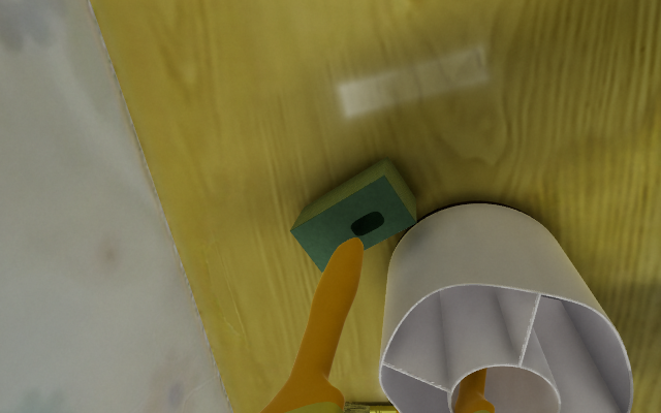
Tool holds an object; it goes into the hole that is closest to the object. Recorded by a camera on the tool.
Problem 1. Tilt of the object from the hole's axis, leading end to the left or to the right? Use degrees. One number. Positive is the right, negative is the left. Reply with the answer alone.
1
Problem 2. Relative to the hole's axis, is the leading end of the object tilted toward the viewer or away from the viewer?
toward
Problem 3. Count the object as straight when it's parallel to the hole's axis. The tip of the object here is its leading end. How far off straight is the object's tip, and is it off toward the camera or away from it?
2°, toward the camera
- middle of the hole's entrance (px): [367, 223]
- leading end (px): [351, 242]
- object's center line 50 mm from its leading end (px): [334, 297]
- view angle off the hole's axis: 26°
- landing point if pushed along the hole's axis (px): [357, 220]
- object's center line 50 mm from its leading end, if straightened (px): [336, 294]
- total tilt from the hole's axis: 2°
